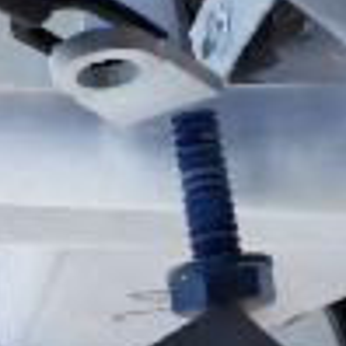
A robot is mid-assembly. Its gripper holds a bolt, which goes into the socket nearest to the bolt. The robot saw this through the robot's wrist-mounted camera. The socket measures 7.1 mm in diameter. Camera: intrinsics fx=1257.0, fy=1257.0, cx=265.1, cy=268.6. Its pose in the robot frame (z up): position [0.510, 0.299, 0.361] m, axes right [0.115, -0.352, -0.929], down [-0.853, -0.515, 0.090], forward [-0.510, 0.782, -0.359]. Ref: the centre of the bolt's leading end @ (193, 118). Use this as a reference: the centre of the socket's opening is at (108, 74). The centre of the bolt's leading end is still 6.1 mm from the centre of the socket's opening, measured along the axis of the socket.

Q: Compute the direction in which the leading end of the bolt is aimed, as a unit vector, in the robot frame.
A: [0.70, 0.71, 0.00]
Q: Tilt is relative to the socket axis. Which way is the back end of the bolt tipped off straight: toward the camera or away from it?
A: The back end is tipped away from the camera.
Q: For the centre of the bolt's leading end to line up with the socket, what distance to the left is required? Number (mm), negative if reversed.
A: +8.5
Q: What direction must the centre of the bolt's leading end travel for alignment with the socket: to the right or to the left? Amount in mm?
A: 8.5 mm left
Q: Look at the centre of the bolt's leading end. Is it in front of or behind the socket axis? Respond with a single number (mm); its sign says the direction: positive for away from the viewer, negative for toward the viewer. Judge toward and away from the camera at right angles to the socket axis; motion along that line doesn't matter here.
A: +1.7
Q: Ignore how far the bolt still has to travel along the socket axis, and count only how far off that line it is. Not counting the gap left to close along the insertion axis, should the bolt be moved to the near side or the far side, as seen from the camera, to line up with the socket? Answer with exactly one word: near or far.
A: near
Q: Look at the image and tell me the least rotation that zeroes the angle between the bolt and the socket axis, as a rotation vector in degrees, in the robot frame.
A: [-1, 1, 4]
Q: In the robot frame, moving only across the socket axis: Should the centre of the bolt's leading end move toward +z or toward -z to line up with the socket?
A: +z
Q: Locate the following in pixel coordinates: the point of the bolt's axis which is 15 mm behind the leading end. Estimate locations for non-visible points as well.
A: (215, 248)
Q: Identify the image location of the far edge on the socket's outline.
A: (111, 88)
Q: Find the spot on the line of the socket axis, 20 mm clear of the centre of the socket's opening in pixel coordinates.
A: (135, 244)
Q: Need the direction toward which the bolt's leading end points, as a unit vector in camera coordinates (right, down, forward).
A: [-0.17, -0.96, 0.20]
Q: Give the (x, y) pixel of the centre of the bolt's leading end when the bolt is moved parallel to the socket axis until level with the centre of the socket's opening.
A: (185, 69)
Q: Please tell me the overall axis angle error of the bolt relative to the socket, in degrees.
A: 4.4
